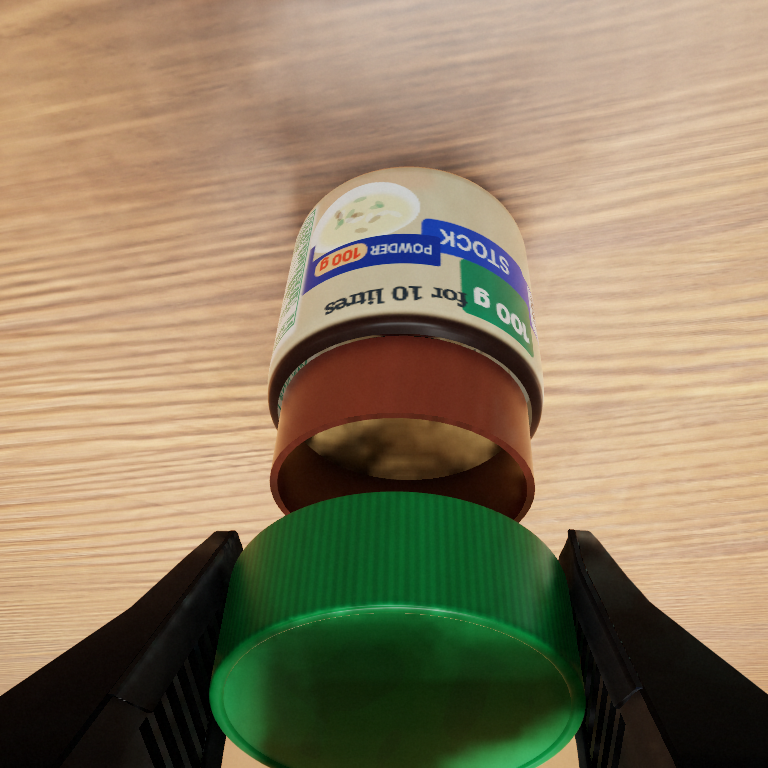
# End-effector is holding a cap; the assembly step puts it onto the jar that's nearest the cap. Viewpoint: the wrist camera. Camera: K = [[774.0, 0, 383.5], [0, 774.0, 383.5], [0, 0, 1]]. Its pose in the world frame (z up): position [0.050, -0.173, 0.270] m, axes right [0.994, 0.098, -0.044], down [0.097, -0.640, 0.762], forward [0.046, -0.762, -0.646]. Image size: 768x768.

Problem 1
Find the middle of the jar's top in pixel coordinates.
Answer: (401,494)
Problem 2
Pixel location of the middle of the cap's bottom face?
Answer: (397,606)
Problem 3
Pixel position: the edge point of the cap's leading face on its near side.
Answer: (401,490)
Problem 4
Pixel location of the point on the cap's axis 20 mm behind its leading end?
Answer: (396,700)
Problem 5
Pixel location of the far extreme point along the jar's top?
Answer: (399,557)
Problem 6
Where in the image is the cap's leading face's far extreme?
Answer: (395,693)
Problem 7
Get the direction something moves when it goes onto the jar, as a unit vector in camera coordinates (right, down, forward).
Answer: [0.04, -0.76, 0.65]
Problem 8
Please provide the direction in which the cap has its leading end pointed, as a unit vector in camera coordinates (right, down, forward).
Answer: [0.03, -0.63, 0.77]
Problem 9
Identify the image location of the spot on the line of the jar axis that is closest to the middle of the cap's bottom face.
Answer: (397,605)
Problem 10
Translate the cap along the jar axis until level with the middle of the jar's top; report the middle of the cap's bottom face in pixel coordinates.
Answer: (401,494)
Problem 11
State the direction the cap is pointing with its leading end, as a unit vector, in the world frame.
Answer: [0.00, -0.18, -0.98]
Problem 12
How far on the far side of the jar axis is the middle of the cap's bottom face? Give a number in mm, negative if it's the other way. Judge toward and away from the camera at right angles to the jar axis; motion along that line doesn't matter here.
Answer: 0.0
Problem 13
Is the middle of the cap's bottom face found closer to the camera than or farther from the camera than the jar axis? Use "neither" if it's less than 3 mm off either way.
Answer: neither
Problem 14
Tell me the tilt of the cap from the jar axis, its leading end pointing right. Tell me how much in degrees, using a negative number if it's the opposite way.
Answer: -1
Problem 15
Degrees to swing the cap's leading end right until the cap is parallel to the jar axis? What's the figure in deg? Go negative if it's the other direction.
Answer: +1
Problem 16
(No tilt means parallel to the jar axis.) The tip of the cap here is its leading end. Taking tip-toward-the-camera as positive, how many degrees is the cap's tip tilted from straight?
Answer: -10 degrees
